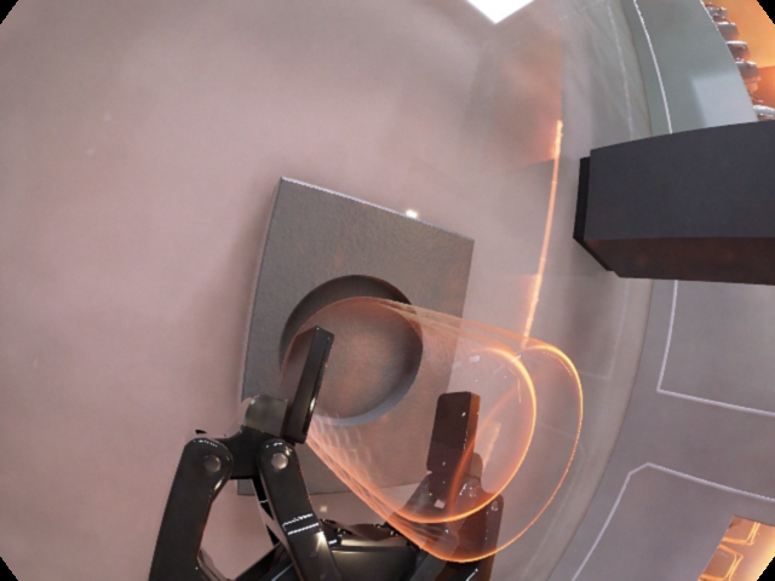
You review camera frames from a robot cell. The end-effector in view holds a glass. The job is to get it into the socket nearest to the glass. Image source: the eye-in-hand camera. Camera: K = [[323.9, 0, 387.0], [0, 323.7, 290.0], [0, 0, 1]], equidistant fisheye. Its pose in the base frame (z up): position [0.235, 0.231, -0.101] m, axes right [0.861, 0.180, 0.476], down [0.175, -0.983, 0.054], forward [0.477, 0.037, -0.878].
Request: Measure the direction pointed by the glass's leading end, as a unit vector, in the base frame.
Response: [0.00, -0.04, -1.00]
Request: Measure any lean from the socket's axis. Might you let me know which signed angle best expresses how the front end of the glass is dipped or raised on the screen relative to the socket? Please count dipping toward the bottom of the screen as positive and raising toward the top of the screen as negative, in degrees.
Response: +2°
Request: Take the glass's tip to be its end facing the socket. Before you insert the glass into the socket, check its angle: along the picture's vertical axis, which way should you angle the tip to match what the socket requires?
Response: Up
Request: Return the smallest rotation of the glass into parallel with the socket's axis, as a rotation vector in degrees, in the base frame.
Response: [2, 0, 0]
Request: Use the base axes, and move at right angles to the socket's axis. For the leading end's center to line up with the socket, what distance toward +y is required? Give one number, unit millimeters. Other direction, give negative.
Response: 9
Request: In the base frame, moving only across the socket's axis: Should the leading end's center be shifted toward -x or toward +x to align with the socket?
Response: +x
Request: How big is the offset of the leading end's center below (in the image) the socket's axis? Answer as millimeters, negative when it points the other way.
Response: 9
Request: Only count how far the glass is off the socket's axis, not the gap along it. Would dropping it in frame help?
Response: No
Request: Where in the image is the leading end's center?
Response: [362, 378]
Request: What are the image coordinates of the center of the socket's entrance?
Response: [357, 354]
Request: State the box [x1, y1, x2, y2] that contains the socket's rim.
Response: [279, 275, 422, 426]
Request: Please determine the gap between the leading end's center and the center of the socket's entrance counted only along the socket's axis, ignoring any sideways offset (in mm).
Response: 13 mm
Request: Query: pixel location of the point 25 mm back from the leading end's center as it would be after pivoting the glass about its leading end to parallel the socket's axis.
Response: [387, 396]
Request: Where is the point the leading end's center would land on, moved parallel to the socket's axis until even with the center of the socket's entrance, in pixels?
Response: [351, 371]
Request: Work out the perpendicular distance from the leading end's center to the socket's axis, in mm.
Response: 9 mm
